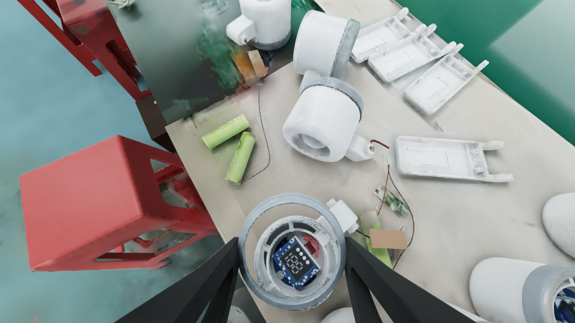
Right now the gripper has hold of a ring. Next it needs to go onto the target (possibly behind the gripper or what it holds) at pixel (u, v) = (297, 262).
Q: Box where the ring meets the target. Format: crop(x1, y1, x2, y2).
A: crop(190, 133, 380, 323)
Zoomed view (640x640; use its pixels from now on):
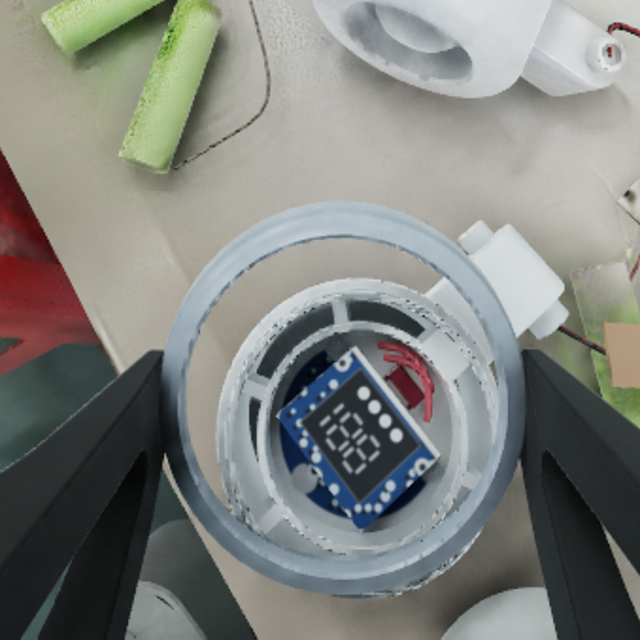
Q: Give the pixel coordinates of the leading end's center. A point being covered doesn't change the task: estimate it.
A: (341, 378)
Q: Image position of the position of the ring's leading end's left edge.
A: (166, 377)
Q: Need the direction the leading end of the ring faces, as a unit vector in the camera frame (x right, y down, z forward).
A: [0.01, 0.11, 0.99]
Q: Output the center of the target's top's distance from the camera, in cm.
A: 14.1 cm
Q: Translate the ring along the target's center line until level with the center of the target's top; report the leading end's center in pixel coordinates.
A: (339, 371)
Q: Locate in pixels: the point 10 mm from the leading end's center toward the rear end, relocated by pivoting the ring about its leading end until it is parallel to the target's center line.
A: (343, 383)
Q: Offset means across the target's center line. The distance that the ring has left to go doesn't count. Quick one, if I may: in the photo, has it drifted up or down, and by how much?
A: Up, 10.9 mm
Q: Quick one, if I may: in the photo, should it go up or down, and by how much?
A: Down, 10.9 mm
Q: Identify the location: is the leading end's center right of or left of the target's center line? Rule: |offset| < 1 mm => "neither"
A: Left
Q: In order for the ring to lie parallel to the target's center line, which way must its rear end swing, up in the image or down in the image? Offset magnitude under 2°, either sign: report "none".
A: Up
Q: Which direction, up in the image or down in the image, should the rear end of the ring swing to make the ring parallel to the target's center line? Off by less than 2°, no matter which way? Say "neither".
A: Up
